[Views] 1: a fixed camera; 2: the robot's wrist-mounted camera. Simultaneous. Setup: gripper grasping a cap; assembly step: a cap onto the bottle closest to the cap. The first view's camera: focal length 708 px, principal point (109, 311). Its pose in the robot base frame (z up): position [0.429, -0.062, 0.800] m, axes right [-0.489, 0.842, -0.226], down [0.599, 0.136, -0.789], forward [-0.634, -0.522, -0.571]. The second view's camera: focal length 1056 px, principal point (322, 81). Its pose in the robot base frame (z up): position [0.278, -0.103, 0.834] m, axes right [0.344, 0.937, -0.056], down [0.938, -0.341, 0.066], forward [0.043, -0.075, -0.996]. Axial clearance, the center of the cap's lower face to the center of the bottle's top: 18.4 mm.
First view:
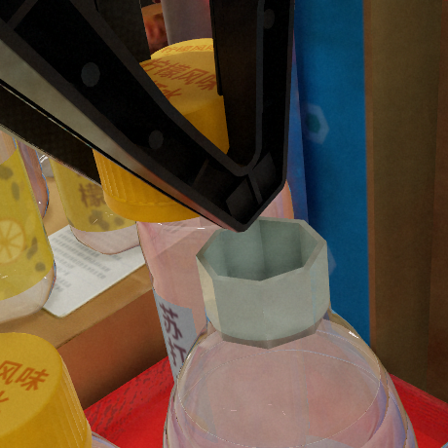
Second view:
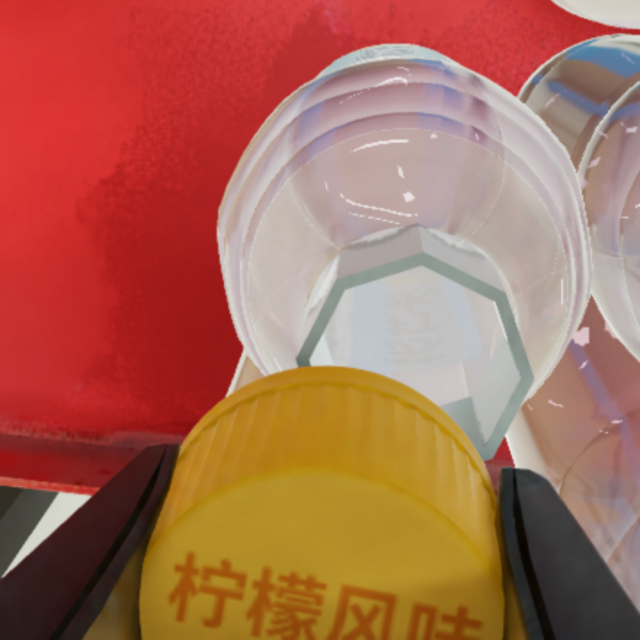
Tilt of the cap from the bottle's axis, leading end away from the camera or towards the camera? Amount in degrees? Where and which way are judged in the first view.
Away, 1°
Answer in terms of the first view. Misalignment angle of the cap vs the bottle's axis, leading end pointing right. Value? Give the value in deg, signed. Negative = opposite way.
1
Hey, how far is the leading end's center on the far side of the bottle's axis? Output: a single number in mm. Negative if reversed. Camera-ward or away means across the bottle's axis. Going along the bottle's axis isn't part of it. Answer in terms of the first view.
0
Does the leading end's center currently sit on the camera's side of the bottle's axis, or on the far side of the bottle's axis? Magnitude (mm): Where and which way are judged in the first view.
0 mm
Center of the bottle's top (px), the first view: (259, 248)
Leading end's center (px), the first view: (184, 177)
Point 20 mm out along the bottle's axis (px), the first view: (248, 158)
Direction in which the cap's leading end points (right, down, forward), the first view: [0.25, 0.77, 0.59]
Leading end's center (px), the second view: (328, 528)
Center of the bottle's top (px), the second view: (415, 369)
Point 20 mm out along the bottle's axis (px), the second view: (422, 444)
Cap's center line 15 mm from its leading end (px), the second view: (319, 628)
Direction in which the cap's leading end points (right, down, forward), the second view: [0.06, -0.10, 0.99]
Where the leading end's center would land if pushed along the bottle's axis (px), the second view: (337, 447)
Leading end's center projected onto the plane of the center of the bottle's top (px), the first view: (199, 258)
